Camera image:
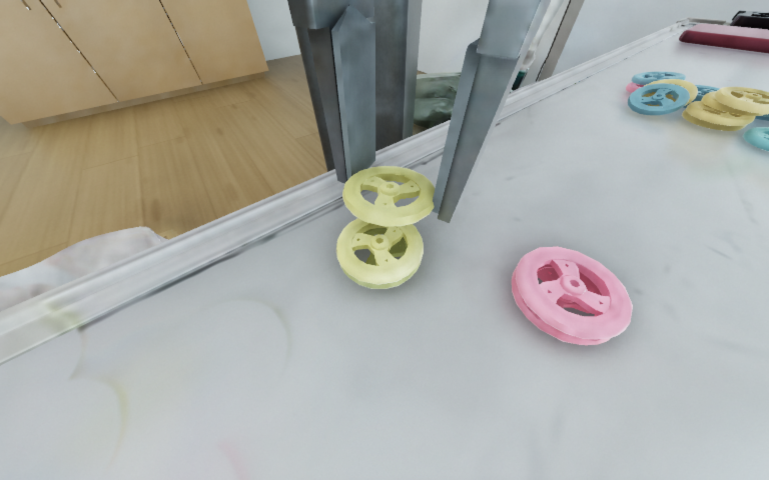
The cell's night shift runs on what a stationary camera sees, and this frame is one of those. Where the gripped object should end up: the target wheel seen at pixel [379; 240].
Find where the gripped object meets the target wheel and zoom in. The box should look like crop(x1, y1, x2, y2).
crop(300, 160, 460, 320)
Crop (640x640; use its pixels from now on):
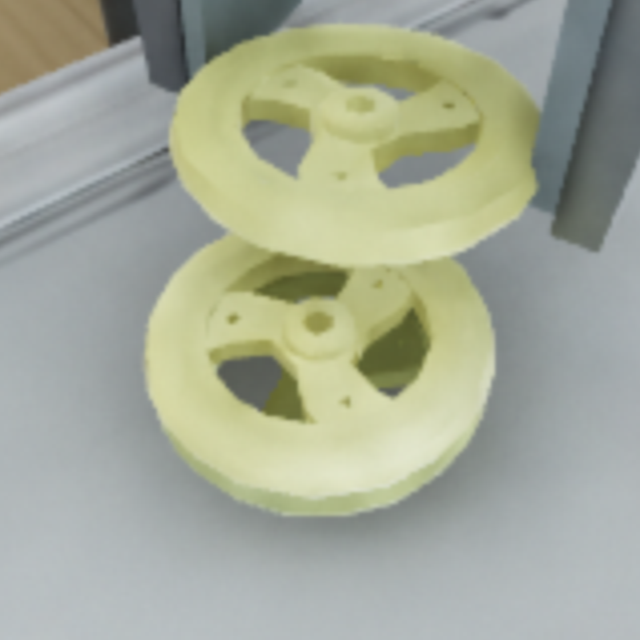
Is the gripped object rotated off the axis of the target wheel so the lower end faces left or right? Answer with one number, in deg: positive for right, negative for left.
-2
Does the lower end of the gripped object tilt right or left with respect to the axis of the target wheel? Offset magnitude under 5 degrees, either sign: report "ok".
ok
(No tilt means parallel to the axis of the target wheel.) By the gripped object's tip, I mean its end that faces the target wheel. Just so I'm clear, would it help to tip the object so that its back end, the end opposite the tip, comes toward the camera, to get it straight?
Yes
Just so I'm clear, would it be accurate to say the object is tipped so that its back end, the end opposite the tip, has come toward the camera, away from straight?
No
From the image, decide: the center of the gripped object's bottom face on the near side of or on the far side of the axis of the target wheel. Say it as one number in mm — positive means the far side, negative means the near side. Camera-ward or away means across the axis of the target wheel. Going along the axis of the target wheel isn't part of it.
9.0
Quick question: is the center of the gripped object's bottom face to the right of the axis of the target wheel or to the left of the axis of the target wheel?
Right
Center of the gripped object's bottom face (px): (357, 156)
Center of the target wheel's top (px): (319, 322)
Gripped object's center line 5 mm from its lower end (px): (360, 104)
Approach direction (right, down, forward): [0.01, 0.65, 0.76]
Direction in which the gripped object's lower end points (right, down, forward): [-0.03, 0.71, 0.71]
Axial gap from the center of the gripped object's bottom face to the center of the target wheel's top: 10.9 mm
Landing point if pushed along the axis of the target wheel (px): (357, 248)
